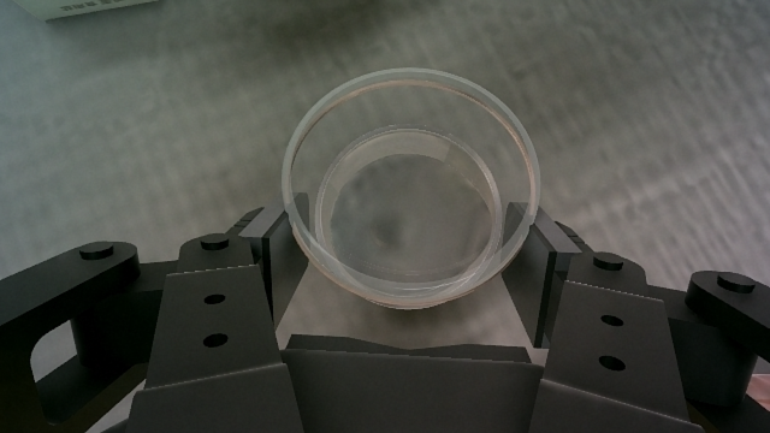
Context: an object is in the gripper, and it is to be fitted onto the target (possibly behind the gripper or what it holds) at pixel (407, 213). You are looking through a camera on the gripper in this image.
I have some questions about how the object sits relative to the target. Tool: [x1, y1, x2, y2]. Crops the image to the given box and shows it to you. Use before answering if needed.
[190, 0, 600, 410]
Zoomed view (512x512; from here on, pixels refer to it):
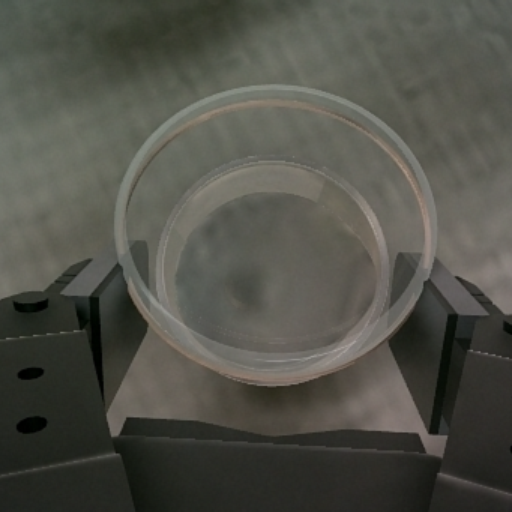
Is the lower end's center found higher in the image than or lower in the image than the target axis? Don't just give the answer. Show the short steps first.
Lower end at [273, 227], target at [271, 266]
Gap along the axis ≈ 28.2 mm
Pushed straight on, it lands at [271, 251]
Its miss has a component of 15.1 px toward the top of the picture
Scale that way ≈ 3.92 px/mm
Offset = 15.1 / 3.92 = 3.9 mm
Final answer: Higher
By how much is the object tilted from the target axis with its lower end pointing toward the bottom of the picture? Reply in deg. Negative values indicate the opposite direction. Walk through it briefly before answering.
Lower end at [273, 227]
10 mm back along its center line: [275, 202]
If it were straight, that would be at [274, 215]
The difference has a component of 13.8 px toward the top of the picture
At about 5.23 px/mm, that's 13.8 / 5.23 = 2.6 mm
Its back end leans asin(2.6 / 10) = 15° that way, so its lower end points toward the bottom of the picture
Final answer: 15
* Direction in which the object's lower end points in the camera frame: [0.02, 0.40, 0.92]
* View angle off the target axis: 9°
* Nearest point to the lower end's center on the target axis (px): [274, 245]
